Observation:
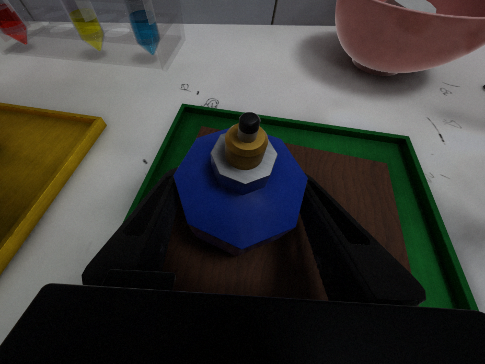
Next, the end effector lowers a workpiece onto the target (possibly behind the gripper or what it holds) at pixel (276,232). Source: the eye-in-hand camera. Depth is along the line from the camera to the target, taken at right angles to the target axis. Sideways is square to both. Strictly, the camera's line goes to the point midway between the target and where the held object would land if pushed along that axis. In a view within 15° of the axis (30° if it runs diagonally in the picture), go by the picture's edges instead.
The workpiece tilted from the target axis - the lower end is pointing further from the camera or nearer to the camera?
further
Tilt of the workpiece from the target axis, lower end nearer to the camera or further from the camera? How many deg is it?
further, 3°
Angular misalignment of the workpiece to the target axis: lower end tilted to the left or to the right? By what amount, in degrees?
left, 1°
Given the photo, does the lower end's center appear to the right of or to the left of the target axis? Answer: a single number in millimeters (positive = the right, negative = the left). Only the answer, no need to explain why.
-31.5
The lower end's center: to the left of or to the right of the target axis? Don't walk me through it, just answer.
left
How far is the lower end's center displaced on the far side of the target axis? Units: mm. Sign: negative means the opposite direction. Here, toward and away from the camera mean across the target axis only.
6.3
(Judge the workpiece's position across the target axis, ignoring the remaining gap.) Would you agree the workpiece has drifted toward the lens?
No
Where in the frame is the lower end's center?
(235, 199)
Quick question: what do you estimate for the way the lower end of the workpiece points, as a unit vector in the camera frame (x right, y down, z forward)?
[0.02, 0.50, 0.87]
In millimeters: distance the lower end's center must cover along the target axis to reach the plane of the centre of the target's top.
5.1 mm
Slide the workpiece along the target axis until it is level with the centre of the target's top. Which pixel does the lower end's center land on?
(235, 202)
